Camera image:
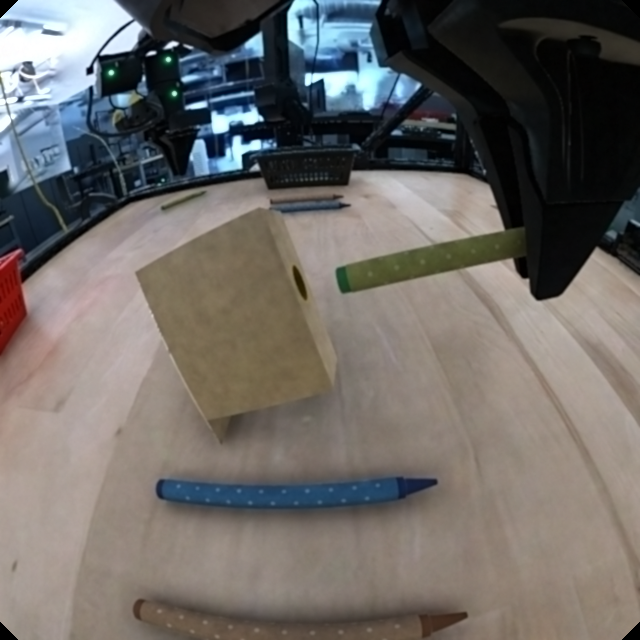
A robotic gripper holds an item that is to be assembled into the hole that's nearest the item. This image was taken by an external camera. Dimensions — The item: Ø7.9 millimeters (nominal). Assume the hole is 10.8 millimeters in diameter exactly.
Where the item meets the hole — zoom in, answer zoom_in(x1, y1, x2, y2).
zoom_in(270, 140, 490, 360)
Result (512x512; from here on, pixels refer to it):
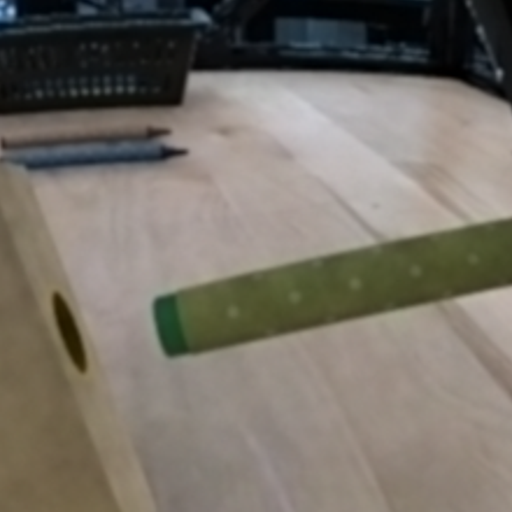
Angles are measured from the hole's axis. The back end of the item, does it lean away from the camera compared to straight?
No
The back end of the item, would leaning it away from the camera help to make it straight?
Yes
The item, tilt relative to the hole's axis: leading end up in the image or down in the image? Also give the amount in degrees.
5° up
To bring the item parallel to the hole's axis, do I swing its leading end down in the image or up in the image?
Down
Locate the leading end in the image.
(160, 328)
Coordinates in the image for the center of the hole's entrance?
(70, 332)
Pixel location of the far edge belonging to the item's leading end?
(164, 326)
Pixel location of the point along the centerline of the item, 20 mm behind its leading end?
(326, 290)
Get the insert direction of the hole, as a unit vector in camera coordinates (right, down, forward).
[-0.93, 0.31, 0.20]
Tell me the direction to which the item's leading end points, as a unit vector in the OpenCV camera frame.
[-0.95, 0.21, 0.24]
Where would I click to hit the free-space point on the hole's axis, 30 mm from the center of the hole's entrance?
(305, 251)
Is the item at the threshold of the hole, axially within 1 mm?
No
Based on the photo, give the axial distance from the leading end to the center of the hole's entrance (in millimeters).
10.7
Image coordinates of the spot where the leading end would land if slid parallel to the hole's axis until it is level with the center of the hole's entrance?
(77, 357)
